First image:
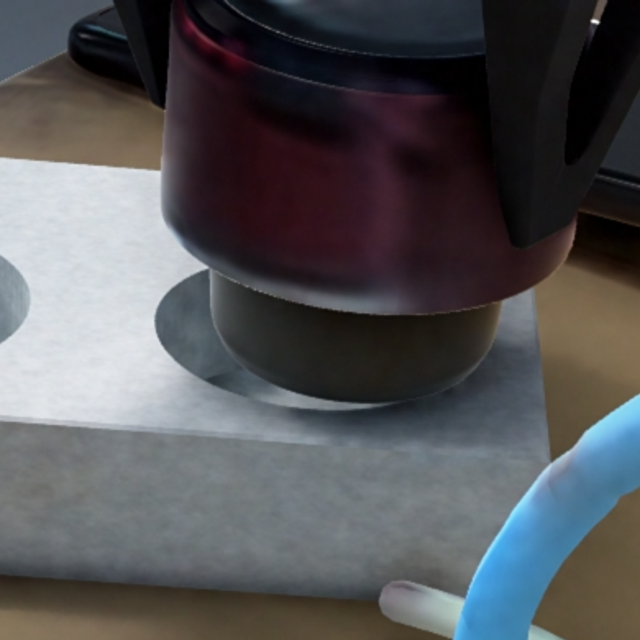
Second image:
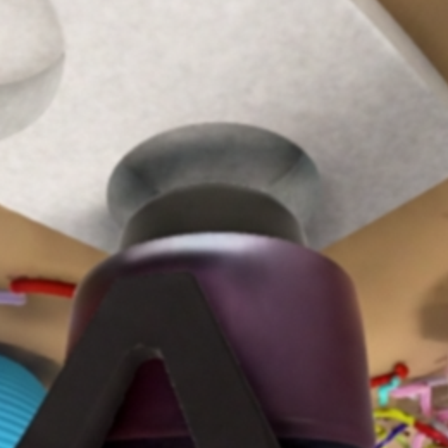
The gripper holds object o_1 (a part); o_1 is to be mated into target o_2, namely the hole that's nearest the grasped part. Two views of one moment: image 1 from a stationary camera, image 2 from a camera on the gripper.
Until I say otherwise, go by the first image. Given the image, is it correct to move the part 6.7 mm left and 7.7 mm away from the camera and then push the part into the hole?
Yes. It's already straight, so go ahead.
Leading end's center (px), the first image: (351, 338)
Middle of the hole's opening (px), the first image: (313, 329)
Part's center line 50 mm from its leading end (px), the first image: (375, 68)
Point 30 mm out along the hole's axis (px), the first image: (327, 171)
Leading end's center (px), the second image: (211, 236)
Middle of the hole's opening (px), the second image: (214, 202)
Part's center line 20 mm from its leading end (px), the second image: (212, 303)
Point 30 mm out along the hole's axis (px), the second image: (217, 308)
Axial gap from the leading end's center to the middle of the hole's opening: 3.1 mm
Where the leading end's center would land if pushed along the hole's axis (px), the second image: (211, 226)
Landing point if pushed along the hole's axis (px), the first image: (350, 354)

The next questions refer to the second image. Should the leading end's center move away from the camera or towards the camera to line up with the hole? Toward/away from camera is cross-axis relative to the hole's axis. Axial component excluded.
Towards

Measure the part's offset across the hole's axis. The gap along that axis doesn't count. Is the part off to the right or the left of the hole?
It's off to the left.

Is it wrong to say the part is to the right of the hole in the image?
Yes
